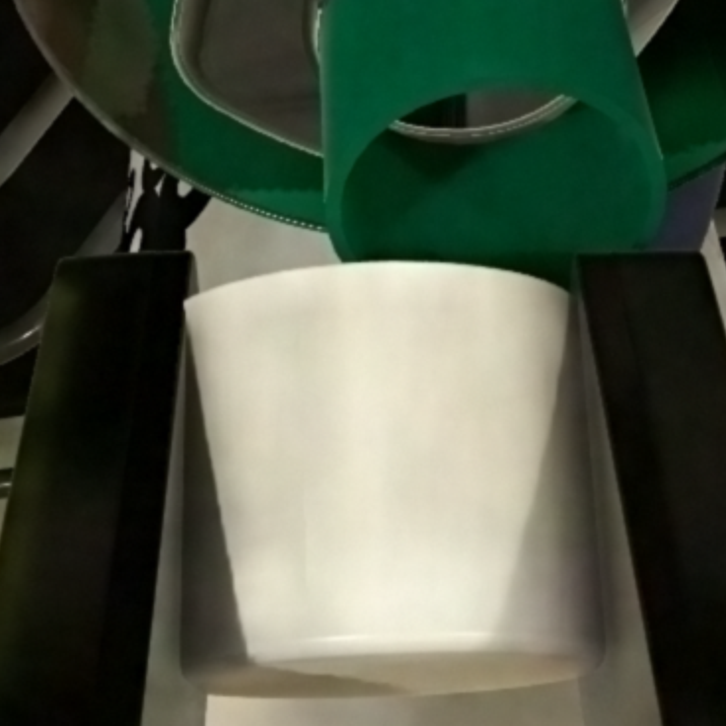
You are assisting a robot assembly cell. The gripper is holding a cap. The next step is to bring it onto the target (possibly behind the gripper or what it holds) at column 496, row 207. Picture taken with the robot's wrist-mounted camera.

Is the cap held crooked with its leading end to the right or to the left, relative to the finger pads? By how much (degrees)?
1° left
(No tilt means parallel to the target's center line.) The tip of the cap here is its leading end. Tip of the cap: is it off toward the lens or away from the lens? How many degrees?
Toward the lens, 26°
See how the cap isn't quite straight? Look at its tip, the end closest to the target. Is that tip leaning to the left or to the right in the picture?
Right
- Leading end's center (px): (370, 326)
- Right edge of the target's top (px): (669, 192)
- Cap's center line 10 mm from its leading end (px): (379, 513)
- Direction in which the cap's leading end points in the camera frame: [-0.04, -0.89, 0.45]
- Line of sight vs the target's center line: 45°
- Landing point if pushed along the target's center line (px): (364, 214)
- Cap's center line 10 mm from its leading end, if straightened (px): (378, 476)
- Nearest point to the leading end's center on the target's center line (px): (511, 319)
